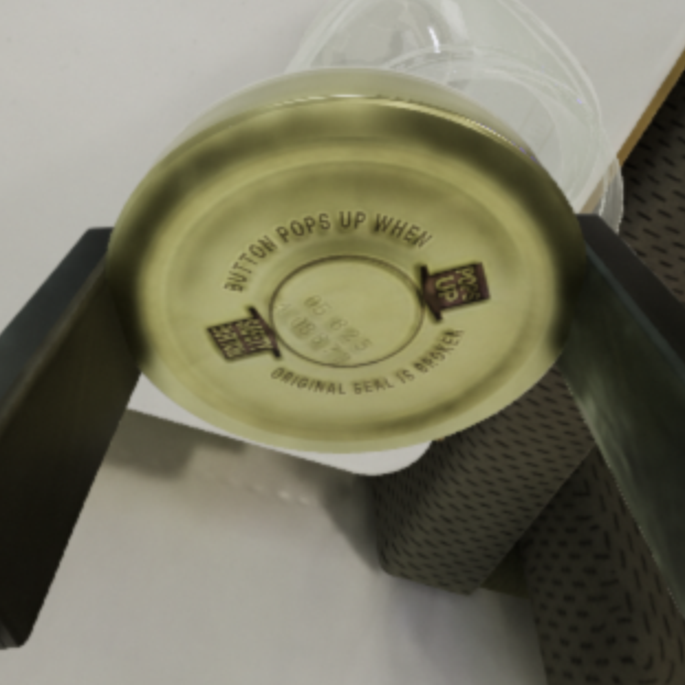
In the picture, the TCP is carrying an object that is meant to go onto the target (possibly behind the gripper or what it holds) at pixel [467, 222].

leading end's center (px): [346, 261]
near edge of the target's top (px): [434, 71]
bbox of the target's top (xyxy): [312, 69, 626, 347]
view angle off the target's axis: 34 degrees
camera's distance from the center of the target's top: 8.6 cm
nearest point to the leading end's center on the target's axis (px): [485, 256]
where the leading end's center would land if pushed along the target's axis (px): [345, 227]
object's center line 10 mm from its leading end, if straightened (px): [347, 305]

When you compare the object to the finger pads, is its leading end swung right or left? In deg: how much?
0 degrees

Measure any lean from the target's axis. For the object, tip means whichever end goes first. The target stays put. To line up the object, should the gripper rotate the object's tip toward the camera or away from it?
Rotate the tip 7° away from the camera.

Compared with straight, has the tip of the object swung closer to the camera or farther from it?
closer
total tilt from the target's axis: 7 degrees
